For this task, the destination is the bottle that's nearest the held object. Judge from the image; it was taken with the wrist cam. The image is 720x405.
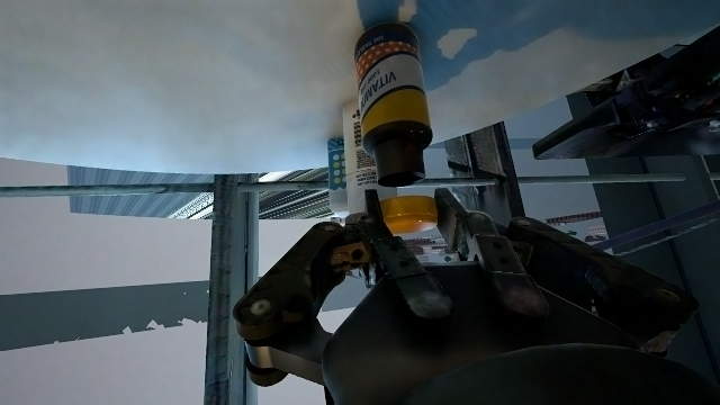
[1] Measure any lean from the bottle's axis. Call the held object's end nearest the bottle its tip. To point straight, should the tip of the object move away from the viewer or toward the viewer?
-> toward
